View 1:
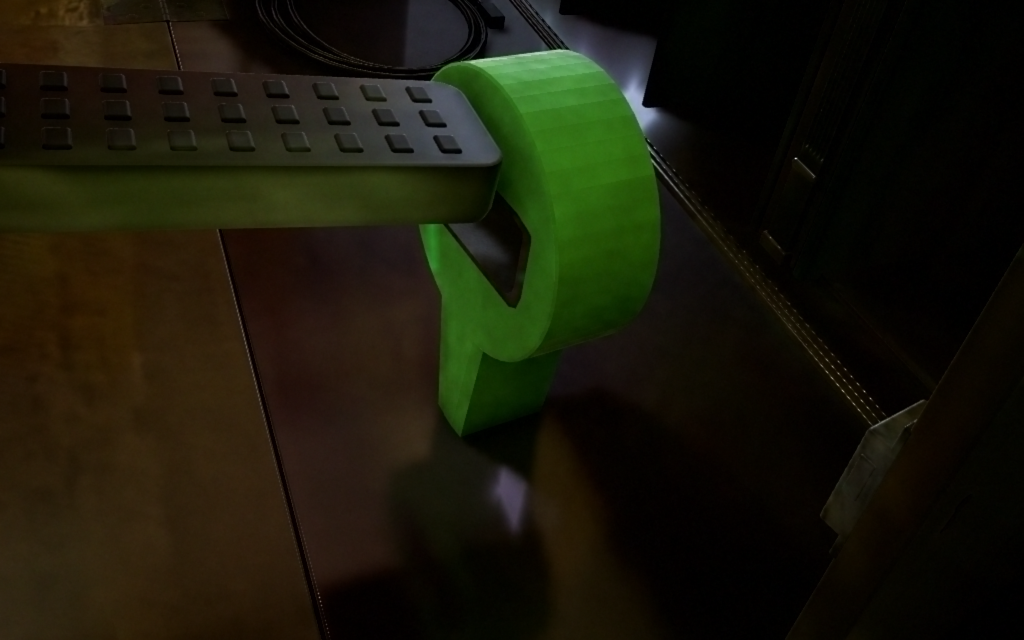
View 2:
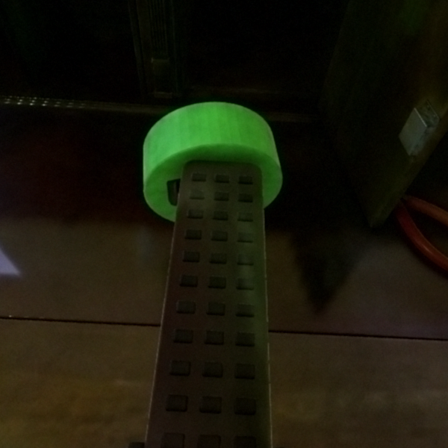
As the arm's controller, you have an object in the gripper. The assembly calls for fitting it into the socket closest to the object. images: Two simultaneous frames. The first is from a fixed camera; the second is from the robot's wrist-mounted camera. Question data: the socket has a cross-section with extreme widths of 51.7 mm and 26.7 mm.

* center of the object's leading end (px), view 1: [476, 150]
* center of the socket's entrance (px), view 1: [475, 216]
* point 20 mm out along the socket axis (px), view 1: [415, 229]
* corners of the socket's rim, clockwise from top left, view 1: [441, 135], [524, 229], [511, 302], [434, 206]
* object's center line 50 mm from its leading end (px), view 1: [297, 148]
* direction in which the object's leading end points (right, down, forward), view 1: [0.91, -0.06, 0.41]
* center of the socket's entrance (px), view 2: [214, 190]
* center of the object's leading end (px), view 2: [222, 171]
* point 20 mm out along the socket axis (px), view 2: [217, 216]
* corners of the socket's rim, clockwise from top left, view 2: [173, 180], [255, 175], [251, 199], [175, 204]
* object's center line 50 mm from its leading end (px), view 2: [218, 240]
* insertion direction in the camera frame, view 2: [-0.12, -0.82, 0.57]
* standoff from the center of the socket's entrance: 4.7 mm
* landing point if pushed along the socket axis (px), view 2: [221, 165]
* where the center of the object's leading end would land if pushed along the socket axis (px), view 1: [491, 147]
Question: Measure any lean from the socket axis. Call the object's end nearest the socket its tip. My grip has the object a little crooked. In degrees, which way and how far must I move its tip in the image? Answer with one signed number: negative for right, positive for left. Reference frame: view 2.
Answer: 8°
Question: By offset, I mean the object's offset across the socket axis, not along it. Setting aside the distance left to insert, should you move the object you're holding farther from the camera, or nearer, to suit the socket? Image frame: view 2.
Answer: Farther
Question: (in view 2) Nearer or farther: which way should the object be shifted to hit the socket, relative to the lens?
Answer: Farther
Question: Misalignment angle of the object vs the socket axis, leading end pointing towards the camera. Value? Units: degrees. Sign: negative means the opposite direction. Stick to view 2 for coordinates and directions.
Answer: -7
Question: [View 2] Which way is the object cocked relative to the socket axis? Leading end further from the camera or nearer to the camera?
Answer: further
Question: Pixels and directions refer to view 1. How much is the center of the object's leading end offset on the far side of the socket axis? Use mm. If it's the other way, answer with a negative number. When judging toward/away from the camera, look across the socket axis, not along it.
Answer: -18.7
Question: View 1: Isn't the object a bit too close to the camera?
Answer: Yes
